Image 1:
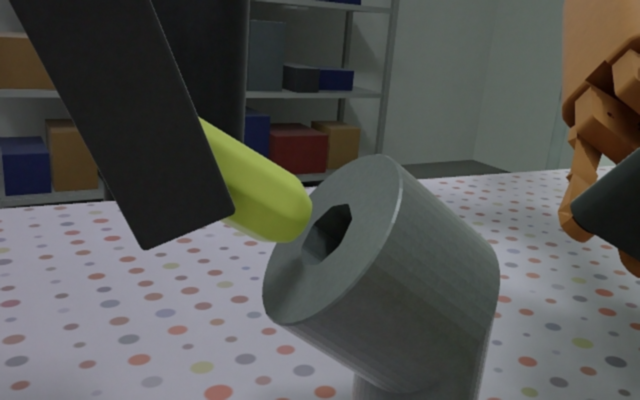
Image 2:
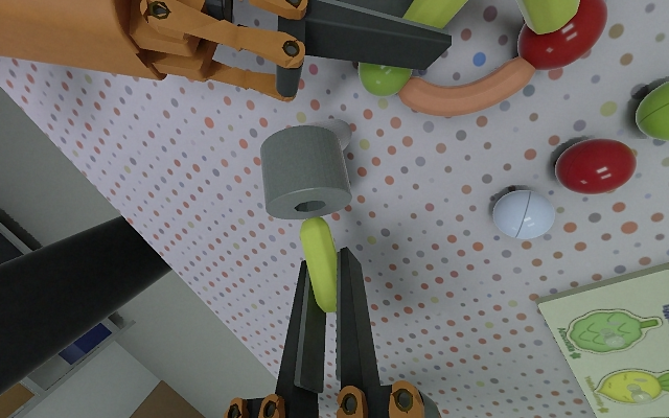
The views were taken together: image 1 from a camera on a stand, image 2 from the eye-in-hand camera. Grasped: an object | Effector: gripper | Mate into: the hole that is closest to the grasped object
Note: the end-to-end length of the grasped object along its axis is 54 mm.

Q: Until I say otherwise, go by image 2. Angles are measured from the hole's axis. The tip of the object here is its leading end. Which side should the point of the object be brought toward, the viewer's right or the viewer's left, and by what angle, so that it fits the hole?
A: The viewer's right, 6°

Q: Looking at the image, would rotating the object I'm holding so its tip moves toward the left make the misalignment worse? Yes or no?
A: Yes

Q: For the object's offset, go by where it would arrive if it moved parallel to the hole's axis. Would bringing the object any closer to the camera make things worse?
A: No

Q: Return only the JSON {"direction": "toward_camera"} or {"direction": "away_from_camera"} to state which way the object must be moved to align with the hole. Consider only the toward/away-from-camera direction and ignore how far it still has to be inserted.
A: {"direction": "toward_camera"}

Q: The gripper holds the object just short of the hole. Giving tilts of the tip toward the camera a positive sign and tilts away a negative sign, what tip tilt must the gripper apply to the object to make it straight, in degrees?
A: -3°

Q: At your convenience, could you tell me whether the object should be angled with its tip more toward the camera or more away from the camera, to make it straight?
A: Away
